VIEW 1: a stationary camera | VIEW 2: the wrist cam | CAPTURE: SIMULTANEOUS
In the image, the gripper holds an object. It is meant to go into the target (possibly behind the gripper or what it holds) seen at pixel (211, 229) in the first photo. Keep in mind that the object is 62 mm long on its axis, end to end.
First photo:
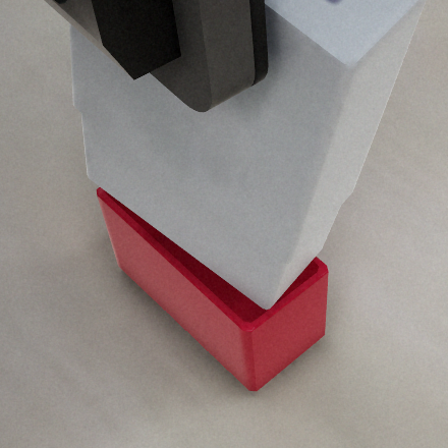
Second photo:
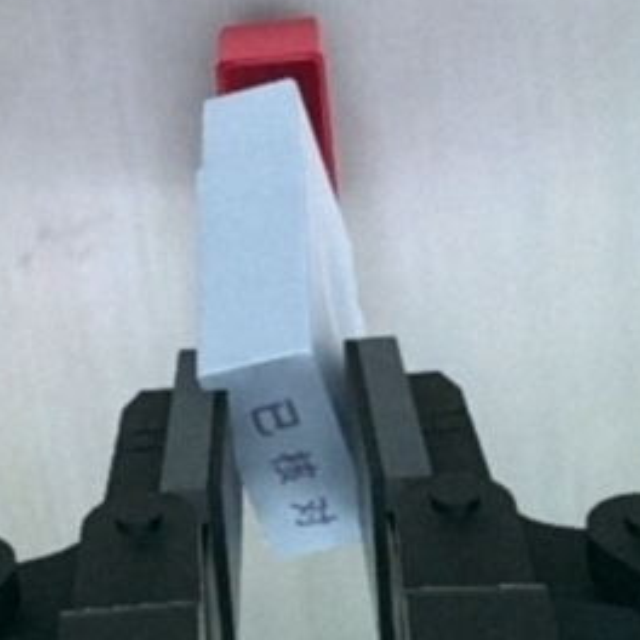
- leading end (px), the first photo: (208, 211)
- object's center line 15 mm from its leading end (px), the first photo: (216, 163)
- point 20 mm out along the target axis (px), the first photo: (200, 147)
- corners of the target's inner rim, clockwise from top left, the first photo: (100, 190), (179, 142), (323, 268), (248, 326)
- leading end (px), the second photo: (279, 176)
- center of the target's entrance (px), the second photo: (280, 163)
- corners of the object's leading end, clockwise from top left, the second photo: (202, 101), (293, 76), (351, 247), (265, 268)
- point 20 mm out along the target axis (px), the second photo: (281, 211)
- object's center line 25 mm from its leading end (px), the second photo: (283, 273)
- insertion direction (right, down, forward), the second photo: [0.04, -0.29, 0.96]
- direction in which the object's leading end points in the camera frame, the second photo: [0.02, -0.50, 0.87]
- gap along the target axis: 5.2 mm
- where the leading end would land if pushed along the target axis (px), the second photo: (278, 164)
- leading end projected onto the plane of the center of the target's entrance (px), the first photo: (211, 230)
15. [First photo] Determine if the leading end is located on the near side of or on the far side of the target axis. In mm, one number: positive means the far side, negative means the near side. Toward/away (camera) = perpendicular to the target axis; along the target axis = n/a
-0.3
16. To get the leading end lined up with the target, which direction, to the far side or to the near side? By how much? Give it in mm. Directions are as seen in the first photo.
0.3 mm to the far side
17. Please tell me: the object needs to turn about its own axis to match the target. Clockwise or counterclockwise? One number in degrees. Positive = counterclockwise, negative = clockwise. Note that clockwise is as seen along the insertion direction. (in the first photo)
-11
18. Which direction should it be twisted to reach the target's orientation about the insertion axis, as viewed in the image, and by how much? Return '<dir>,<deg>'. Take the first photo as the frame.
clockwise,11
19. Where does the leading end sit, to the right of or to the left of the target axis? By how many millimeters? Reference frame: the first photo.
0.1 mm left
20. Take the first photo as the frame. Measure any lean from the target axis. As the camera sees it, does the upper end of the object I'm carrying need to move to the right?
No
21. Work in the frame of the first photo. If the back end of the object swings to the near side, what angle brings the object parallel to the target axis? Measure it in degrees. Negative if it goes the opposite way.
-11
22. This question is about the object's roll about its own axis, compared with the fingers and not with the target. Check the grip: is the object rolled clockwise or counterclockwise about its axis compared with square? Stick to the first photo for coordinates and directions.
counterclockwise
